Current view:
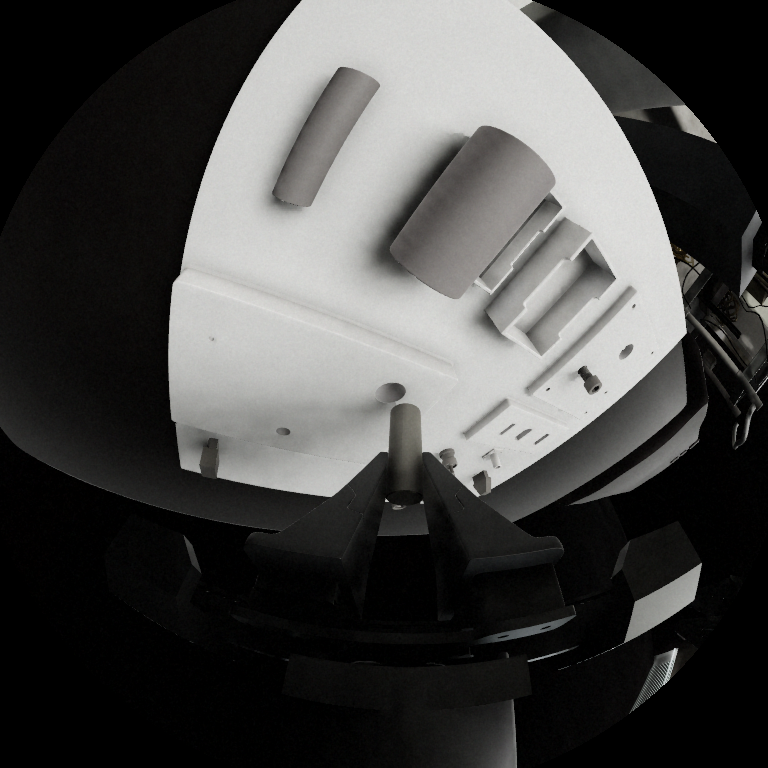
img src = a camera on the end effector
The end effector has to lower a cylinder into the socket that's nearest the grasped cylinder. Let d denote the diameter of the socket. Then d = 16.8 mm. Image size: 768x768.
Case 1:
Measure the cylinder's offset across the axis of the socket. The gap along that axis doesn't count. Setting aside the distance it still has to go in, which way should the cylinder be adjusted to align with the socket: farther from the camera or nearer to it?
Nearer

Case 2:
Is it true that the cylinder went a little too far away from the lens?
Yes

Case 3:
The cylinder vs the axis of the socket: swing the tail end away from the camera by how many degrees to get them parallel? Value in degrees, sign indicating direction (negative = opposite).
6

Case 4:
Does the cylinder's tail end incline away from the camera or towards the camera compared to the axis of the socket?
Towards

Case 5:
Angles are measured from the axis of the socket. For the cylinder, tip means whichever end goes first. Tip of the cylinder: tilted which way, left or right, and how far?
10° to the right

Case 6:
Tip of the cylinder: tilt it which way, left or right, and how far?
10° to the left

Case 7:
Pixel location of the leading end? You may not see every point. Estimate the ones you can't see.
(405,412)

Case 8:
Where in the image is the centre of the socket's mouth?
(390,393)

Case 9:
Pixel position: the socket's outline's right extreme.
(405,390)

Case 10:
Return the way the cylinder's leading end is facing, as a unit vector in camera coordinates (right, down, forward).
[0.05, -0.68, 0.73]

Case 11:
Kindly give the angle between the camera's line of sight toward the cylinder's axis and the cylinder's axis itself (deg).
49°

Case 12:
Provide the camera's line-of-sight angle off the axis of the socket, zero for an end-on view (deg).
50°

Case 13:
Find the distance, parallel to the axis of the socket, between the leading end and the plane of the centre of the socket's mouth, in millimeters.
12 mm

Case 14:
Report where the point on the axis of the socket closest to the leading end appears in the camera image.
(393,411)

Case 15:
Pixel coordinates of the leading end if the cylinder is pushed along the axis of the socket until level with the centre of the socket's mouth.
(401,395)

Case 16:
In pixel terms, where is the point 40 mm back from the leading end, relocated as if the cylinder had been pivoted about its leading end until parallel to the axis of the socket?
(420,482)
